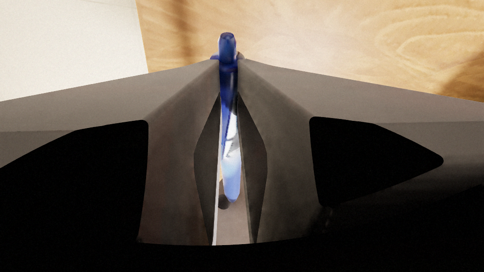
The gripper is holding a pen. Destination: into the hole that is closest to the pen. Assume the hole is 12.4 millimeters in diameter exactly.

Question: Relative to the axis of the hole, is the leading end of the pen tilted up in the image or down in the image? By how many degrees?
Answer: up, 1.9°
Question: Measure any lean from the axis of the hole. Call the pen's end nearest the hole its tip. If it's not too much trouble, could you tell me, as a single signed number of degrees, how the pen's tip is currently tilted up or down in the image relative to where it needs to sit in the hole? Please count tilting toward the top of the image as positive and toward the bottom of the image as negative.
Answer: +1.9°
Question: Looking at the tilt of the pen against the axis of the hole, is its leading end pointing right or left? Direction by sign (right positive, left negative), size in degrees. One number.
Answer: 14.8
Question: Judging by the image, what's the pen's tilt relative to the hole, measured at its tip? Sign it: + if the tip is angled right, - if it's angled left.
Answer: 14.8°
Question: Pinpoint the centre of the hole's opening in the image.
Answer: (223, 201)
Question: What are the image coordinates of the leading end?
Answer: (232, 201)
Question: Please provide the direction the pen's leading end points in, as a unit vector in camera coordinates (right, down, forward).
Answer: [-0.02, 0.58, 0.81]
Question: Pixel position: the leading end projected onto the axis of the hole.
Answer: (223, 201)
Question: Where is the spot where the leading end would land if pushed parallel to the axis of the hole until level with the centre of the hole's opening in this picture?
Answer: (232, 201)
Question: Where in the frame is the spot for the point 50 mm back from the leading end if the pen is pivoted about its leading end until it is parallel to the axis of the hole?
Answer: (251, 172)
